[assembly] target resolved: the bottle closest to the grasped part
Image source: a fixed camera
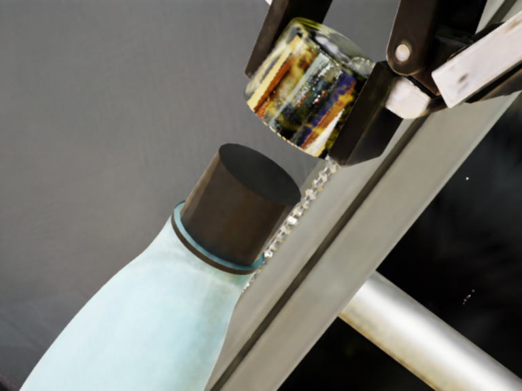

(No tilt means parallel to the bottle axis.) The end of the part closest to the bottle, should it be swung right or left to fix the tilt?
It should be swung right.

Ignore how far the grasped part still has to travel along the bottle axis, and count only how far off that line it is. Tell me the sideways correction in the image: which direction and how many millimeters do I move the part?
Right, 1.0 mm
